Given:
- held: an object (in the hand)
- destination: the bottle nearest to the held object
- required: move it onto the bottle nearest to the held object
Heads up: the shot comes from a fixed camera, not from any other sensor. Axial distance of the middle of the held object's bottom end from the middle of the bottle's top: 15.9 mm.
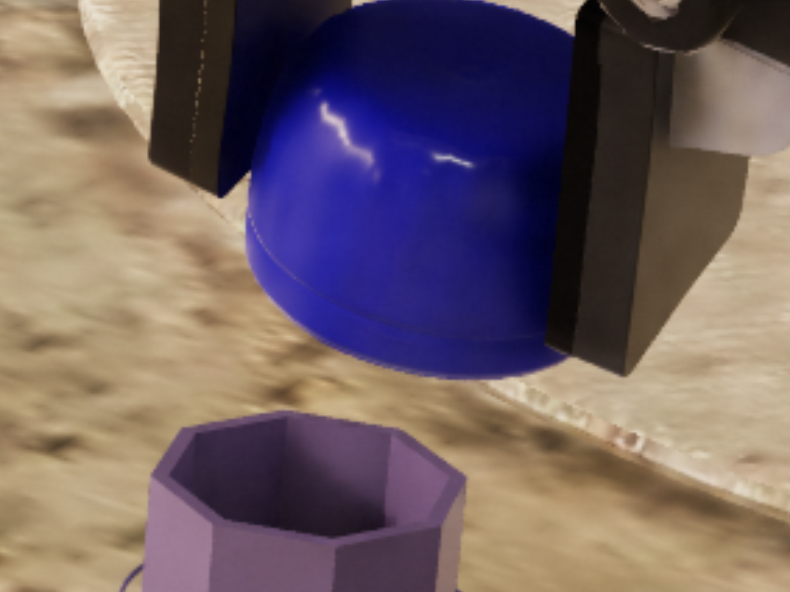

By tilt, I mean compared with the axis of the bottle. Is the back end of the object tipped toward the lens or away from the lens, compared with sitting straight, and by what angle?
Toward the lens, 9°
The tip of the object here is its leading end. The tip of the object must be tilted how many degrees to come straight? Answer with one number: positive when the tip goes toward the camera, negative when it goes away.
+9°
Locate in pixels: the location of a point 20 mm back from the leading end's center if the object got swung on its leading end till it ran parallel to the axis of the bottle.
(447, 56)
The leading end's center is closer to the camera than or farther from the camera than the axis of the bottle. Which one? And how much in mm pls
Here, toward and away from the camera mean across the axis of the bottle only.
Farther, 5.8 mm
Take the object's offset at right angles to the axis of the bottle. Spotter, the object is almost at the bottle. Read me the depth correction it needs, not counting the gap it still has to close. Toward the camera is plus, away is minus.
+5.8 mm
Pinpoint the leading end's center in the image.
(426, 282)
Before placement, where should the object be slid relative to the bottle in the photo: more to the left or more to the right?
It should be slid more to the left.
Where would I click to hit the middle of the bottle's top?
(310, 476)
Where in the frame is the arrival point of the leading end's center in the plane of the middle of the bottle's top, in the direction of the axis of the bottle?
(409, 456)
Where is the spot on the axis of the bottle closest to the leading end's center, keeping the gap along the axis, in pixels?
(325, 300)
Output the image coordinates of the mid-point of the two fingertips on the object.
(448, 200)
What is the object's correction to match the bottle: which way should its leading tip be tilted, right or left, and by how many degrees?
Right, 6 degrees
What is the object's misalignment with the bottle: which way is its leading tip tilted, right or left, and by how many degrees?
Left, 6 degrees
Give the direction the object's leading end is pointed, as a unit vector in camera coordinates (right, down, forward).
[-0.17, 0.82, 0.54]
